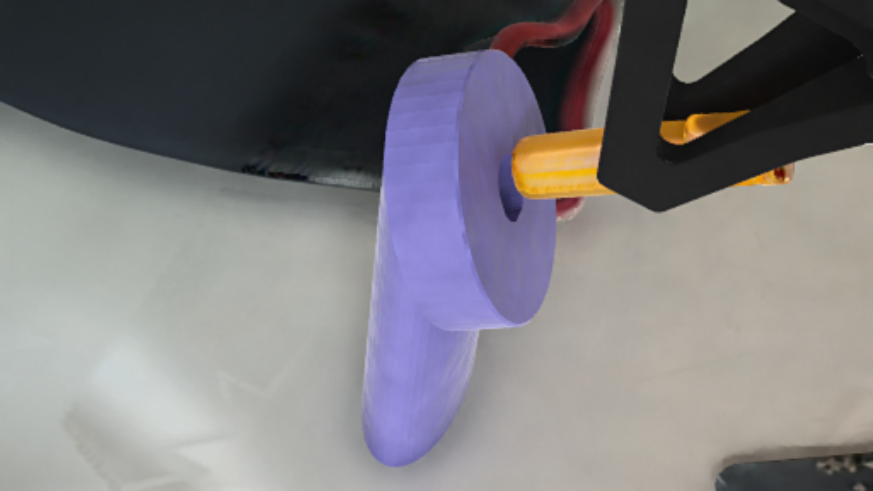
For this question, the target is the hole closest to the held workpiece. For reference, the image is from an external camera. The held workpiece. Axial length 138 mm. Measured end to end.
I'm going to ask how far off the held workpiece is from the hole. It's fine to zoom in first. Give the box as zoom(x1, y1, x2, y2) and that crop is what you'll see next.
zoom(410, 70, 610, 270)
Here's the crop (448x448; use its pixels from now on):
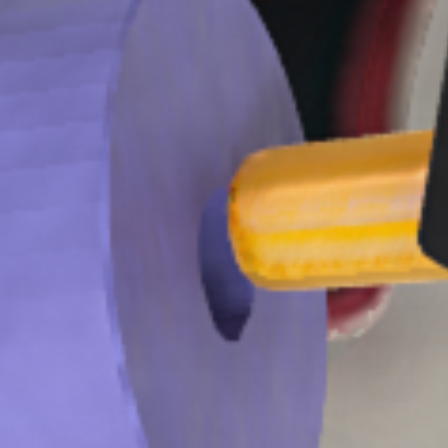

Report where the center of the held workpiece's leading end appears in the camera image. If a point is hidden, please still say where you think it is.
(242, 222)

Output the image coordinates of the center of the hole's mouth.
(226, 264)

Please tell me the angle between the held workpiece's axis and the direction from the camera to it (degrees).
71 deg

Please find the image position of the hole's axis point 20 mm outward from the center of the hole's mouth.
(442, 243)

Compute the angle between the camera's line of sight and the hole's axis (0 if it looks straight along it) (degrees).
70 deg

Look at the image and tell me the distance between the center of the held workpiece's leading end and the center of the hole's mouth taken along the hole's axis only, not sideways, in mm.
0.8 mm

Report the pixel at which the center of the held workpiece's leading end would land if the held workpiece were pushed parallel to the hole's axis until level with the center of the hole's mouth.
(234, 223)

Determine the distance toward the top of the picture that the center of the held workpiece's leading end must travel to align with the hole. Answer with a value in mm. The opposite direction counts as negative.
-3.5

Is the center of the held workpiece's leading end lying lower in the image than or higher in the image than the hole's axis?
Higher

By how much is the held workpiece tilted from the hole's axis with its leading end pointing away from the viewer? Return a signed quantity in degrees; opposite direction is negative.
-1

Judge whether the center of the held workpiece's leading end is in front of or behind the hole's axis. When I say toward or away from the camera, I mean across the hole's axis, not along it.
Behind

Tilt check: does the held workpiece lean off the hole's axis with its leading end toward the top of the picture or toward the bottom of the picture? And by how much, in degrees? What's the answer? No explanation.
Up, 1 deg
